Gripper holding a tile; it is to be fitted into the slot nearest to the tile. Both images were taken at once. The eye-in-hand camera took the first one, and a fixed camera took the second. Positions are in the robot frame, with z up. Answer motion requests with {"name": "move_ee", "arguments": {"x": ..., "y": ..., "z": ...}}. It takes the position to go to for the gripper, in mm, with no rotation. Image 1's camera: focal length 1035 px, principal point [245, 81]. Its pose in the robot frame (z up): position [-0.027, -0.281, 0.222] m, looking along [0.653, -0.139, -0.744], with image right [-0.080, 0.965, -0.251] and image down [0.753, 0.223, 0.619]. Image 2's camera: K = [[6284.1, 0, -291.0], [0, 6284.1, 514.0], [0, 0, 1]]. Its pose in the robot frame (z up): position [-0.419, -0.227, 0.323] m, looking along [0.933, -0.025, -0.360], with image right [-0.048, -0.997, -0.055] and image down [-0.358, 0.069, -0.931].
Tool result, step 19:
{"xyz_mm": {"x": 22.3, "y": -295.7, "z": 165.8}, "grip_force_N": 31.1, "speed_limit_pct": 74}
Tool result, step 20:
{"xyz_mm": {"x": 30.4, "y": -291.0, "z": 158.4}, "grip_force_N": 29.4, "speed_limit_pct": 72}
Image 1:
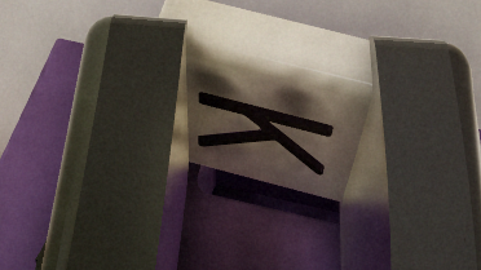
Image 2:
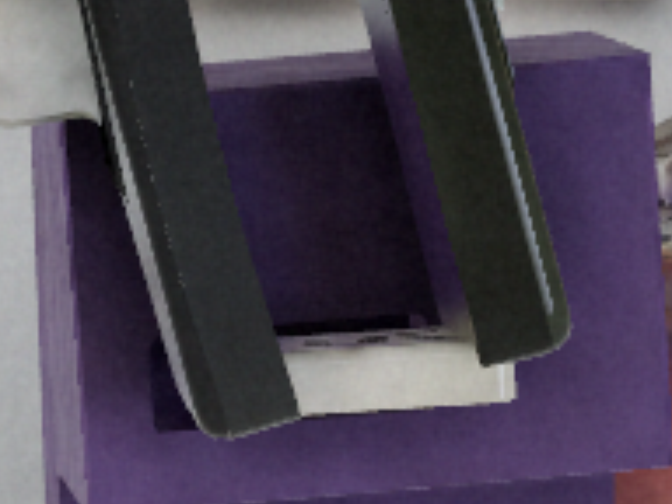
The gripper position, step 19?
{"x": 22.3, "y": -295.7, "z": 165.8}
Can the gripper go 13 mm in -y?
{"name": "move_ee", "arguments": {"x": 30.4, "y": -304.0, "z": 158.4}}
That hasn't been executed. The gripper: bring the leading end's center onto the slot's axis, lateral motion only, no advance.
{"name": "move_ee", "arguments": {"x": 30.2, "y": -285.7, "z": 157.6}}
